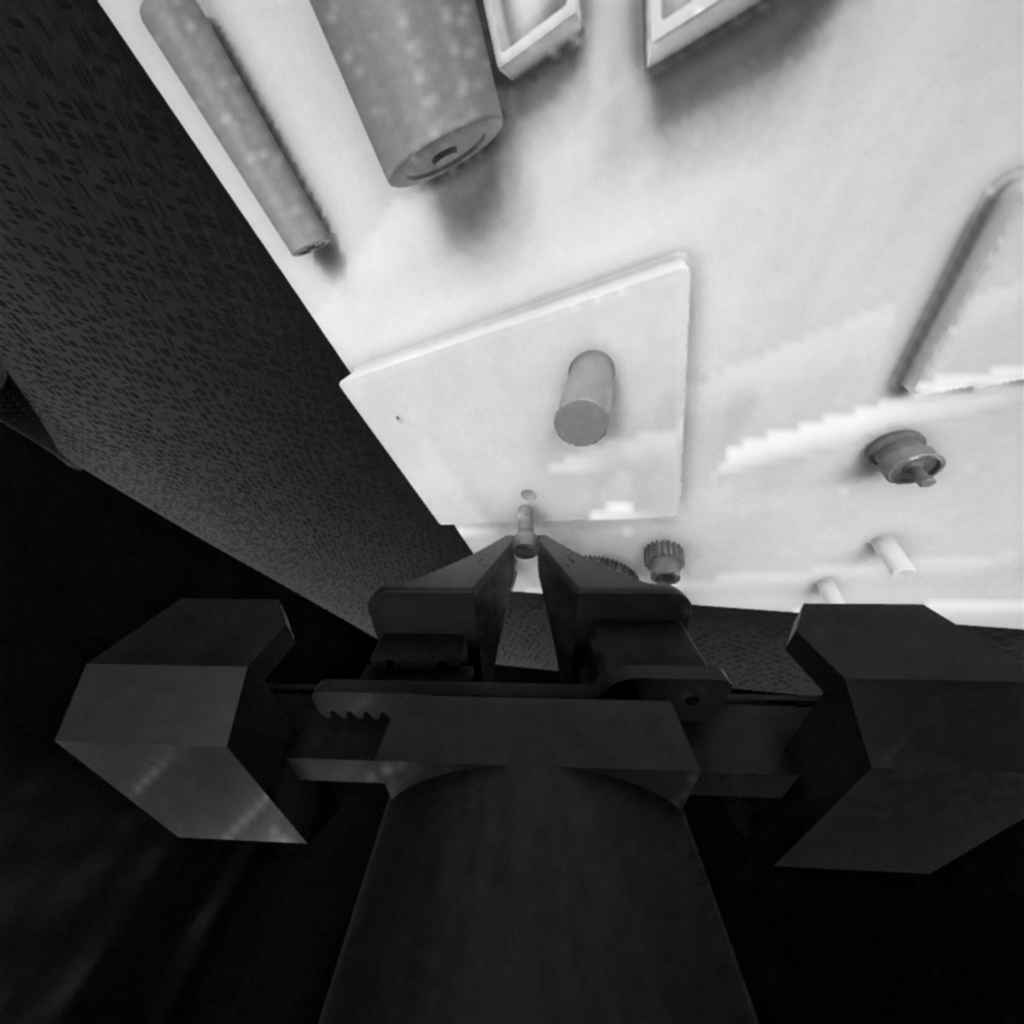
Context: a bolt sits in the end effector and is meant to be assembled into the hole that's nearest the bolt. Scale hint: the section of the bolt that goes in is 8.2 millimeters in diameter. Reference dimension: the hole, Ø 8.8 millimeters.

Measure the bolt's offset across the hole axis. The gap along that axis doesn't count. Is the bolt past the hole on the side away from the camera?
Yes
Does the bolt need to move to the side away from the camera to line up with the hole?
No
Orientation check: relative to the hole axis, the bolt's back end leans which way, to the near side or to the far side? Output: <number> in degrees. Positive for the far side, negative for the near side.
-4
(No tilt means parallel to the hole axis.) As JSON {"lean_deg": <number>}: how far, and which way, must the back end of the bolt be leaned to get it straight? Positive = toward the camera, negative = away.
{"lean_deg": -4}
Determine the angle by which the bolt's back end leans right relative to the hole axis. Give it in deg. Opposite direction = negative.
14
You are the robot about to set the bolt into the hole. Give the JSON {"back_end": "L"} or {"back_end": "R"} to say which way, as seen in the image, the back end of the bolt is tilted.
{"back_end": "R"}
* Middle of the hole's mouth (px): [528, 495]
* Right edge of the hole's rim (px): [536, 498]
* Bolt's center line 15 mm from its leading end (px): [525, 530]
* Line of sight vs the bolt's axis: 46 degrees
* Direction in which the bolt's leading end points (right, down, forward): [0.02, -0.73, 0.69]
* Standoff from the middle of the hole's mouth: 8.9 mm
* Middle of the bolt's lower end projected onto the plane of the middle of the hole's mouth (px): [528, 498]
